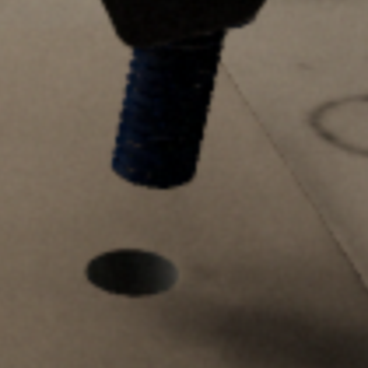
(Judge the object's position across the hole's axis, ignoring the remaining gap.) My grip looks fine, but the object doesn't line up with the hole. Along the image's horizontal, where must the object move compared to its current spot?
To the left of it.

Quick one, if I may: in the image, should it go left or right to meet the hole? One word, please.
left

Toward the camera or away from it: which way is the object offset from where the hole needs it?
Toward

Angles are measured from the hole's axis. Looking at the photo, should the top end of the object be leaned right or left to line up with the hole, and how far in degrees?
Left, 8.3°
